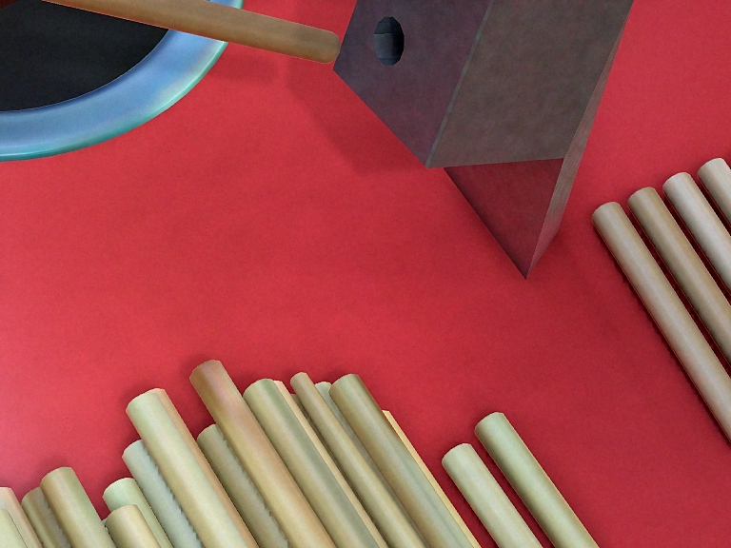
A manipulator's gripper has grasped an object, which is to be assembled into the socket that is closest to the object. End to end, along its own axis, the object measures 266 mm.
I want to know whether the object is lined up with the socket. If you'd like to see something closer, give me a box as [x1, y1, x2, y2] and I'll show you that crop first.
[210, 0, 470, 260]
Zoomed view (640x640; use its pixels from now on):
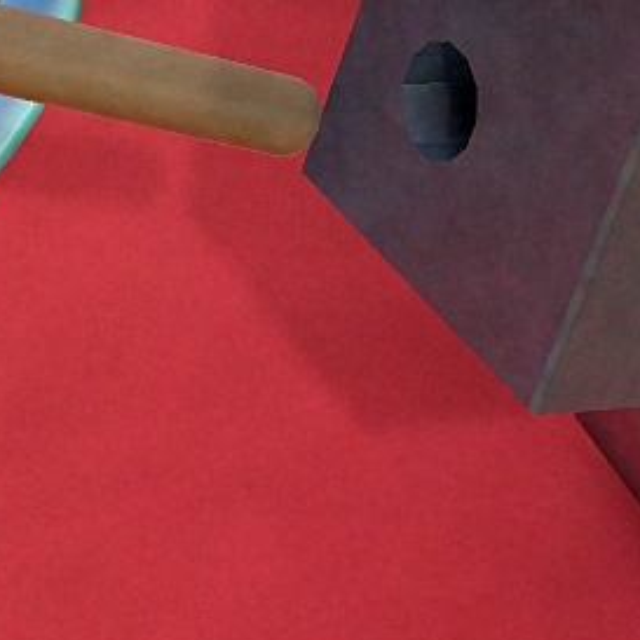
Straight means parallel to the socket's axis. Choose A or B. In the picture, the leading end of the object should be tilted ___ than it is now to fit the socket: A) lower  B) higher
B
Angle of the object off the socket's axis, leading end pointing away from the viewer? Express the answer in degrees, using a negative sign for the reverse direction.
19
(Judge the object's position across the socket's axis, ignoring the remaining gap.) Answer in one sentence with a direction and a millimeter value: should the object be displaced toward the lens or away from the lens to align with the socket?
It should be displaced 8.9 mm toward the lens.
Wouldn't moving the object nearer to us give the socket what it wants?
Yes
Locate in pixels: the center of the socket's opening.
[439, 101]
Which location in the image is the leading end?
[290, 118]
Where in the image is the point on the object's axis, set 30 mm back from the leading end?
[71, 66]
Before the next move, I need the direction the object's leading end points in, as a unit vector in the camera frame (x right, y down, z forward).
[0.55, 0.04, 0.83]
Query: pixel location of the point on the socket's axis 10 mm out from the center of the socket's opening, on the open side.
[342, 104]
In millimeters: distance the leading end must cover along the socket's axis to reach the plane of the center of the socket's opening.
8.7 mm
